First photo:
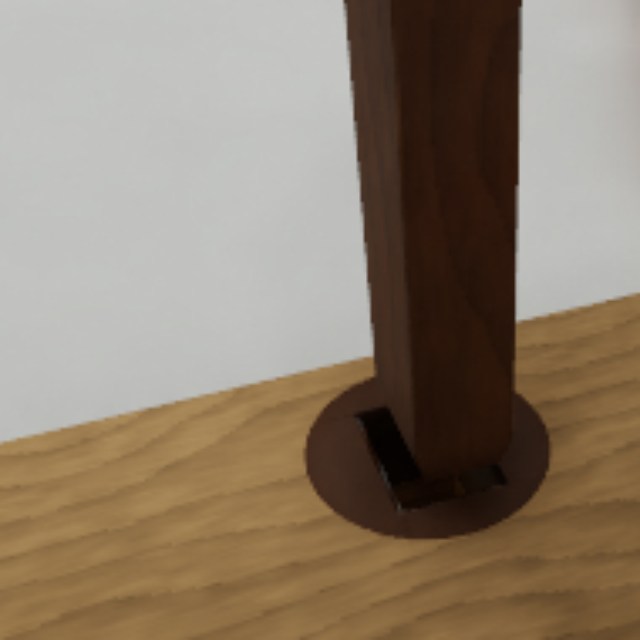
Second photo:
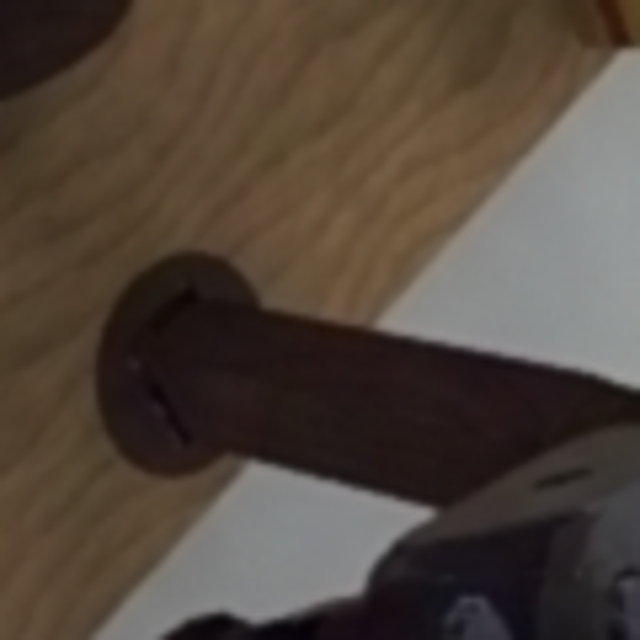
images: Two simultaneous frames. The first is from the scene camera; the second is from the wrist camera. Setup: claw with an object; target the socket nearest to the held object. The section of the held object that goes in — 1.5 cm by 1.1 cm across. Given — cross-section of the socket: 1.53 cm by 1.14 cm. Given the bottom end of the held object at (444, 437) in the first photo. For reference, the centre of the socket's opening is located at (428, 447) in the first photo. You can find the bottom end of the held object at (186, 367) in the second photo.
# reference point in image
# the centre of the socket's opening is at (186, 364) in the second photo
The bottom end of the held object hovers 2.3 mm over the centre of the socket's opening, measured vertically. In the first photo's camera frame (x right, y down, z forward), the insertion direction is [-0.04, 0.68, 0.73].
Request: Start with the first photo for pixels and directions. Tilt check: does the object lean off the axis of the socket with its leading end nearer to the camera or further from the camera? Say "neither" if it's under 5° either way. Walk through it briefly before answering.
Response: Leading end at (444, 437)
30 mm back along its center line: (436, 205)
If it were straight, that would be at (438, 211)
The difference has a component of 5.5 px further from the camera
At about 6.02 px/mm, that's 5.5 / 6.02 = 0.9 mm
Its tail end leans asin(0.9 / 30) = 2° that way, so its leading end points nearer to the camera
Final answer: neither

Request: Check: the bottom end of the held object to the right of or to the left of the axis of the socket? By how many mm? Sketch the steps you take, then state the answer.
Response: Leading end at (444, 437), socket at (428, 447)
Gap along the axis ≈ 2.3 mm
Pushed straight in, it lands at (444, 451)
Its miss has a component of 16.2 px to the right
Scale that way ≈ 8.79 px/mm
Offset = 16.2 / 8.79 = 1.8 mm
Final answer: 1.8 mm right

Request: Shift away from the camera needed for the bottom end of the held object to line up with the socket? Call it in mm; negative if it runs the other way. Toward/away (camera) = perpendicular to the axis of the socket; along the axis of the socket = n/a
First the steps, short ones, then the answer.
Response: The first photo: leading end at (444, 437), socket at (428, 447)
The second photo: leading end at (186, 367), socket at (186, 364)
Let g be the gap along the axis, d the offset away from the first photo's camera, and s the offset to the right in the first photo
s ≈ 1.8 mm
In the first photo it looks 1.1 mm out along the axis: 0.71 g + 0.7 d - 0.01 s = 1.1
In the second photo it looks 0.4 mm across the axis (down is positive): 0.85 d + 0.52 s = 0.4
Solving: g = 2.2 mm, d = -0.6 mm
Final answer: 0.6

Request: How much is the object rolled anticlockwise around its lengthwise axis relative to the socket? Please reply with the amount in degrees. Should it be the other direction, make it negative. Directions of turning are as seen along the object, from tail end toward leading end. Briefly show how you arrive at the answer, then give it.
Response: Across its leading end, its midline runs from (403, 447) to (483, 427)
Matched to the socket, that would run from (403, 447) to (483, 427)
So it's rolled about 0°
Final answer: 0
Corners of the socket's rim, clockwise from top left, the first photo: (357, 415), (454, 391), (502, 481), (399, 509)
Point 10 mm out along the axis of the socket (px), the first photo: (425, 382)
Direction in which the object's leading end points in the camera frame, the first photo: [-0.04, 0.70, 0.71]
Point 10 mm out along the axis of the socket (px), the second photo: (240, 375)
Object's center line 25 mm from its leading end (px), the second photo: (333, 401)
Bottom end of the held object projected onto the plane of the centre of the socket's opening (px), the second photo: (173, 365)

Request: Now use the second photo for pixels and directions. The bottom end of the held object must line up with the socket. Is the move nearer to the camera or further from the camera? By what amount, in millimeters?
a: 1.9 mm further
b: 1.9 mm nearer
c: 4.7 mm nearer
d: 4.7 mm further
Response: a

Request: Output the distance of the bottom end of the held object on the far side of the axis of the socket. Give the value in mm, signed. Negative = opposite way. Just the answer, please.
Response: -1.9
